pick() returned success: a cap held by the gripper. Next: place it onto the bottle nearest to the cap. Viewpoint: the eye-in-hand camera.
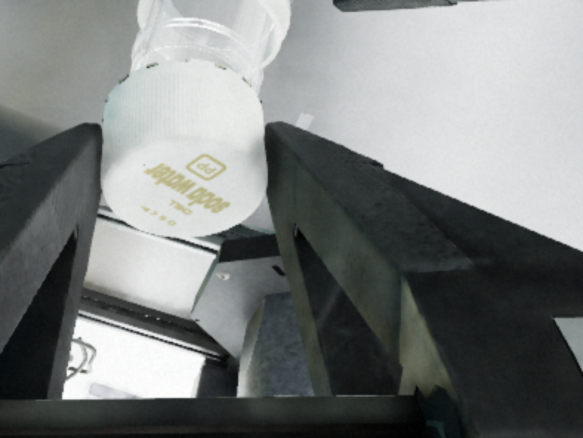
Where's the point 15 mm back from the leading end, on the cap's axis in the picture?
(184, 176)
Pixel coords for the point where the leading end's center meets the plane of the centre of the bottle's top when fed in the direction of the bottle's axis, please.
(190, 91)
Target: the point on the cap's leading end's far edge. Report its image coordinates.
(170, 167)
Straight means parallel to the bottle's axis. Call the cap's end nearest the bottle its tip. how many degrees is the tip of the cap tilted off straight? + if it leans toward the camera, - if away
-8°
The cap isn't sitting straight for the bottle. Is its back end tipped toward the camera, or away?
Toward
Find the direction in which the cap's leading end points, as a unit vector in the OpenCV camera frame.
[-0.03, -0.70, 0.71]
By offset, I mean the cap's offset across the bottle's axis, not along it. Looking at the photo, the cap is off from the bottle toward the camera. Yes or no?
No
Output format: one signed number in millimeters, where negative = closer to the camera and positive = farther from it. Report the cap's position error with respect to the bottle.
2
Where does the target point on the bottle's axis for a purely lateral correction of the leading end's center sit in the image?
(183, 110)
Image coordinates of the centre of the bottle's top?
(191, 85)
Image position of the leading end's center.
(183, 115)
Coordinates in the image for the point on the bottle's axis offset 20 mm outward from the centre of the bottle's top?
(165, 168)
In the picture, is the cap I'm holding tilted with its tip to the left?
Yes
